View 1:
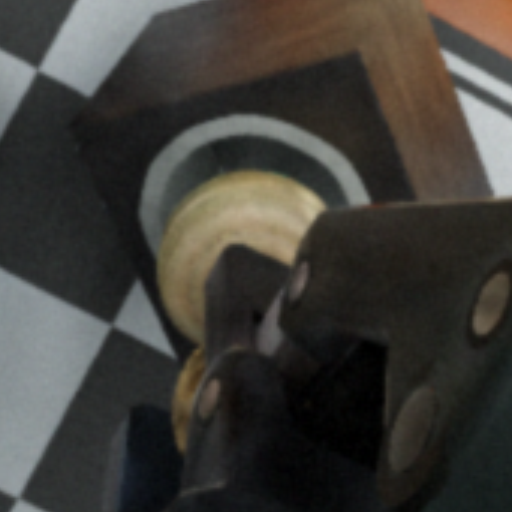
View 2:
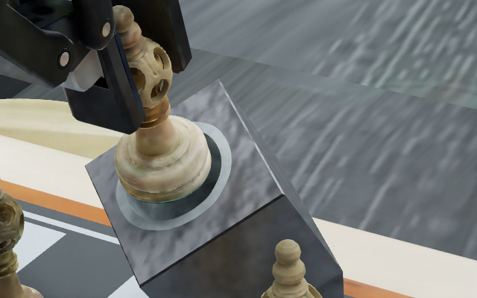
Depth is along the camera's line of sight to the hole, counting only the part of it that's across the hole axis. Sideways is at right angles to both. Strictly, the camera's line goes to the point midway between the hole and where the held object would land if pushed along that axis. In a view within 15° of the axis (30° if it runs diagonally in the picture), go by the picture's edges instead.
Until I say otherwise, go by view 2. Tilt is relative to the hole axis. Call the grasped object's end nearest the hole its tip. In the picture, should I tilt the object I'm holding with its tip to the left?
No
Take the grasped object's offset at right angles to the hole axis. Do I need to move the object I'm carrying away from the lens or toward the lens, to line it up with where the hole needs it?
I need to move it away from the lens.
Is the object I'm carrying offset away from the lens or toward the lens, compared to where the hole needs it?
It's offset toward the lens.
